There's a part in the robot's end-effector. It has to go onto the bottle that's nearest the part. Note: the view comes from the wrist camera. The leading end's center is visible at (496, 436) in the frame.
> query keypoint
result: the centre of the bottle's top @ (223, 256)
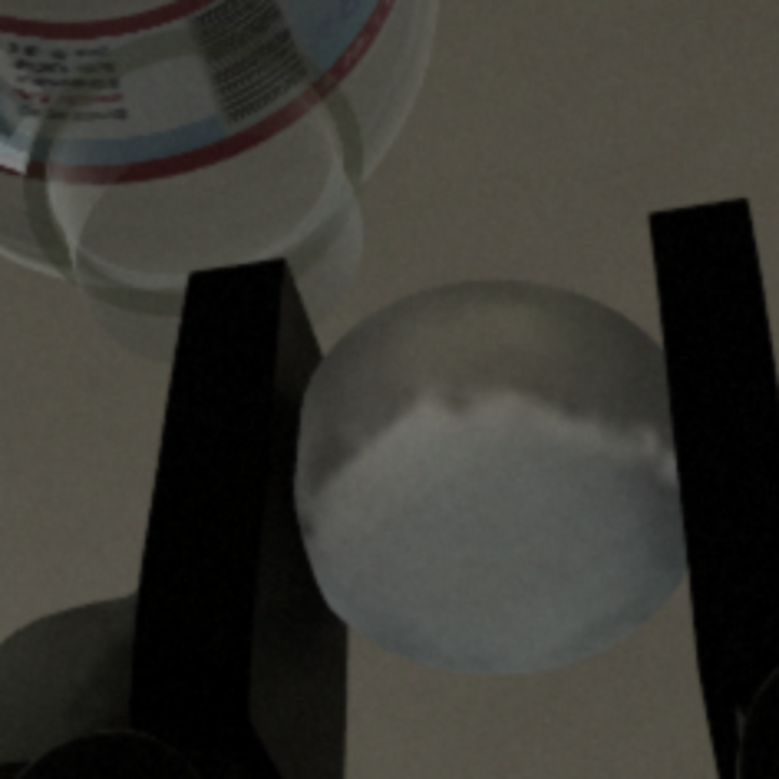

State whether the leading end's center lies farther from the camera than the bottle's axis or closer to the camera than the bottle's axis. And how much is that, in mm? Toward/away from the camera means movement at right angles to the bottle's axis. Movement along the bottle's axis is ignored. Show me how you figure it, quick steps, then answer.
Leading end at (496, 436), bottle at (223, 256)
Gap along the axis ≈ 21.2 mm
Pushed straight on, it lands at (416, 262)
Its miss has a component of 74.3 px farther from the camera
Scale that way ≈ 9.81 px/mm
Offset = 74.3 / 9.81 = 7.6 mm
Answer: 7.6 mm farther

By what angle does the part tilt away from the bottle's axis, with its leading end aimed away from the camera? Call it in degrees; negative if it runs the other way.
+9

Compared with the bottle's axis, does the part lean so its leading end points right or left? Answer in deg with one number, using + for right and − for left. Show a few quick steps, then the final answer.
Leading end at (496, 436)
10 mm back along its center line: (496, 530)
If it were straight, that would be at (540, 533)
The difference has a component of 40.2 px left
At about 14.62 px/mm, that's 40.2 / 14.62 = 2.7 mm
Its tail end leans asin(2.7 / 10) = 16° that way, so its leading end points right
Answer: +16
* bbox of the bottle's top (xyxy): [73, 133, 364, 367]
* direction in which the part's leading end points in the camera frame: [-0.02, -0.62, 0.78]
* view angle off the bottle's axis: 38°
